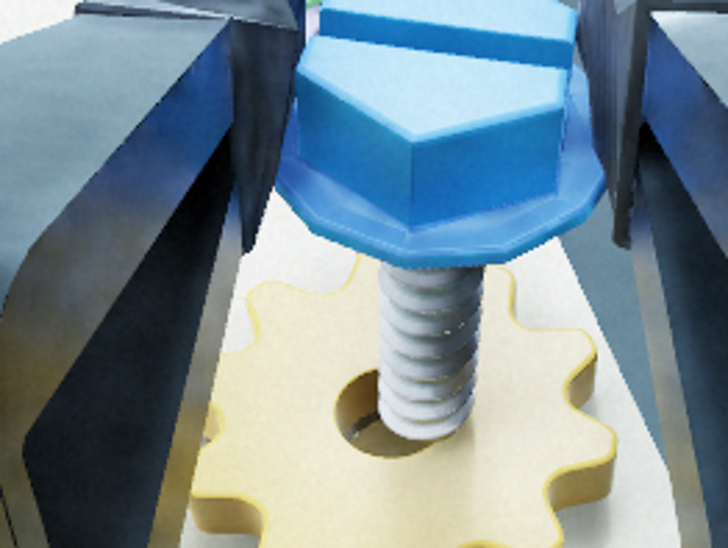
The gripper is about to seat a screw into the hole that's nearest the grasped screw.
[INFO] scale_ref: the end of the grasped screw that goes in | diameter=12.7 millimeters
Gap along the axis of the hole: 0.9 mm
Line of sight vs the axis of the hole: 34 degrees
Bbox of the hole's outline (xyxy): [334, 366, 448, 457]
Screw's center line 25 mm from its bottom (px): [431, 275]

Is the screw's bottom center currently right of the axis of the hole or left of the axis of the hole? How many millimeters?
4.1 mm right

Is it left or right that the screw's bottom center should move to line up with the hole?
Left
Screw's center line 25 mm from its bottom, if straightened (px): [417, 278]
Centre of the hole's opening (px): [391, 411]
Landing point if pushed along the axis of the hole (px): [426, 410]

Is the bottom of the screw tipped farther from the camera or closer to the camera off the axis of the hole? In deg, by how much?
1 degree closer

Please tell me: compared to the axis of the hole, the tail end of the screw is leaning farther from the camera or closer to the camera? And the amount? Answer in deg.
1 degree farther
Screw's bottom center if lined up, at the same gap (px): [391, 407]
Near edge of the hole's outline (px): [395, 457]
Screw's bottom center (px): [426, 406]

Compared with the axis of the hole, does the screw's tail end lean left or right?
Right
